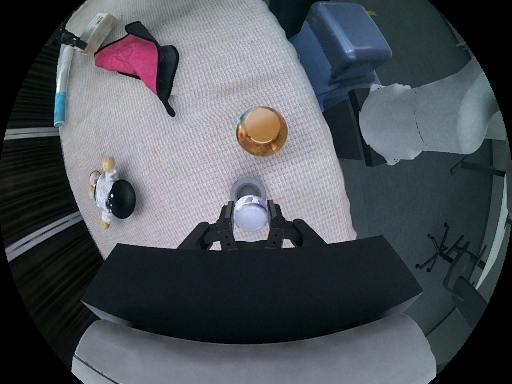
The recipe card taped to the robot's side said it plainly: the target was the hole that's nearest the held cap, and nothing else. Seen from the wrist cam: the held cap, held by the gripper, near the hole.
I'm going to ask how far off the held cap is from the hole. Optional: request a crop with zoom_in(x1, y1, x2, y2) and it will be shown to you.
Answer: zoom_in(210, 140, 310, 240)
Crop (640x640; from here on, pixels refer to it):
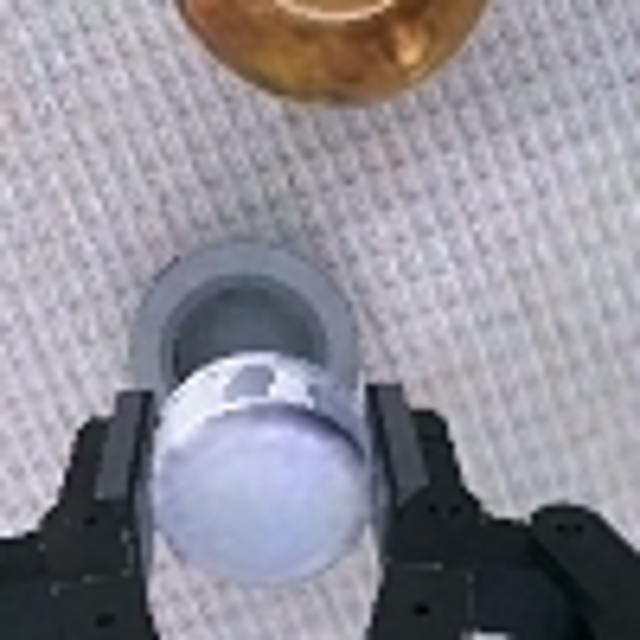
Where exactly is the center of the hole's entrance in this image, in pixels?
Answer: x=244, y=357
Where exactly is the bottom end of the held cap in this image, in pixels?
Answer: x=263, y=449
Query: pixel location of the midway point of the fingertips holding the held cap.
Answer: x=261, y=444
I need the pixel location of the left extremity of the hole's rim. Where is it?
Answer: x=173, y=357
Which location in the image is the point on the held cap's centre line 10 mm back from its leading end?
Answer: x=262, y=478
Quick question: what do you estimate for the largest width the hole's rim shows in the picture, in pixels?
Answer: 142
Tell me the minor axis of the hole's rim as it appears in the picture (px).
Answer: 137
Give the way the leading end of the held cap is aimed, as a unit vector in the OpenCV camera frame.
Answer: [-0.01, -0.43, 0.90]
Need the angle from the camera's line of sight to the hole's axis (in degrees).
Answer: 14
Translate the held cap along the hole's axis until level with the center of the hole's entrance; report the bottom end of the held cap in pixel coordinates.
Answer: x=266, y=315
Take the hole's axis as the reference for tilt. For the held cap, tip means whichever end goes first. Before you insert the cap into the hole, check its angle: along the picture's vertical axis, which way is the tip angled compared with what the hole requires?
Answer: Up
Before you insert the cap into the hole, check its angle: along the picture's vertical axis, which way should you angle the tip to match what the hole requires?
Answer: Down
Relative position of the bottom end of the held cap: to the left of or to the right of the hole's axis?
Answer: Right
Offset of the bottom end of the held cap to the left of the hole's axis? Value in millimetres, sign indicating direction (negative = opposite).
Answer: -6.7
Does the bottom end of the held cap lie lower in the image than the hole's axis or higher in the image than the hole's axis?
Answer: Higher
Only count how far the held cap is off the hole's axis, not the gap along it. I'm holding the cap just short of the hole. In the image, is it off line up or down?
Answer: up
